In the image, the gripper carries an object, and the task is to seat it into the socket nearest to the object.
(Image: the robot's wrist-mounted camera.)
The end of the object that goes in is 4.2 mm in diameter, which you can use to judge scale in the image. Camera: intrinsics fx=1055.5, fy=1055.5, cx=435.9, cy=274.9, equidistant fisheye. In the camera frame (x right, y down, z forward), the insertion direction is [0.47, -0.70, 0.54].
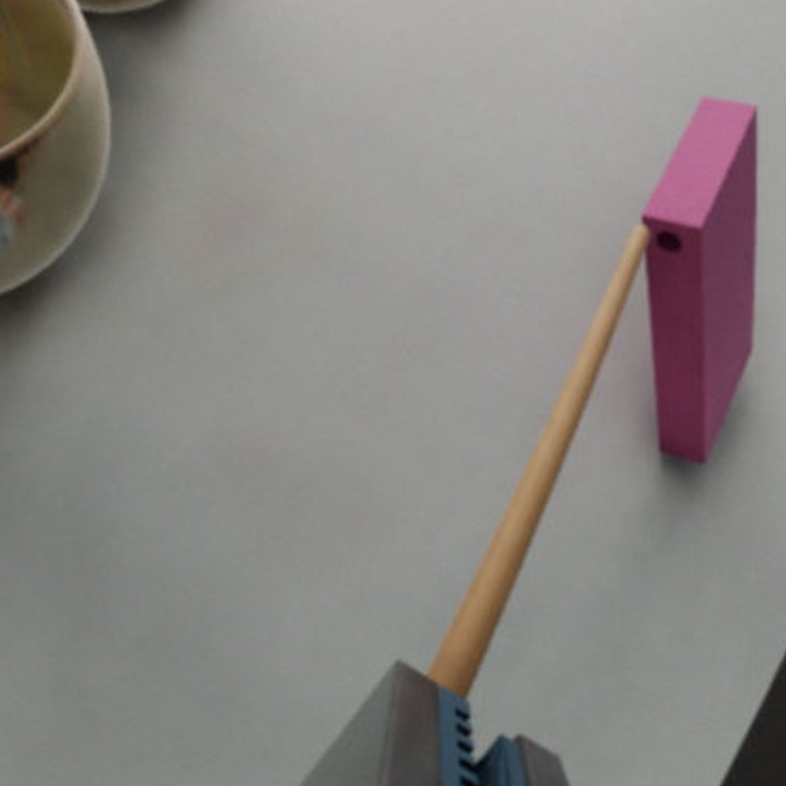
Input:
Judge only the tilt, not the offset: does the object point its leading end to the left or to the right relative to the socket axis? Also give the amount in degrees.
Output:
left, 3°
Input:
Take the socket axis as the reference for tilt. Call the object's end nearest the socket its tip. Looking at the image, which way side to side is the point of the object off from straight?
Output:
Left
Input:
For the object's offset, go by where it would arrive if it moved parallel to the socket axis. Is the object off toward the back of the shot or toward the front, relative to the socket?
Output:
Toward the front
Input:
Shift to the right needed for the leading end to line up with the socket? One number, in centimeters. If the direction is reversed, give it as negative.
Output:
0.60
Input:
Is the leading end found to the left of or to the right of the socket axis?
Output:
left
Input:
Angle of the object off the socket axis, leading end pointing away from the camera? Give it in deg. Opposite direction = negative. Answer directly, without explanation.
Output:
16
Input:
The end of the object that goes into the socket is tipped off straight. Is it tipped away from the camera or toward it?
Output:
away
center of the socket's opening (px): (668, 241)
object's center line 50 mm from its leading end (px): (581, 378)
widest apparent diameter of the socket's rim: 28 px
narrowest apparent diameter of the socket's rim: 18 px
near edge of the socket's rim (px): (672, 233)
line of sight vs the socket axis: 49°
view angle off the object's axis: 33°
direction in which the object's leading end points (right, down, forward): [0.36, -0.54, 0.76]
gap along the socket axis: 0.46 cm
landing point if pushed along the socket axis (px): (650, 214)
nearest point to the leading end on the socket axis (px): (661, 256)
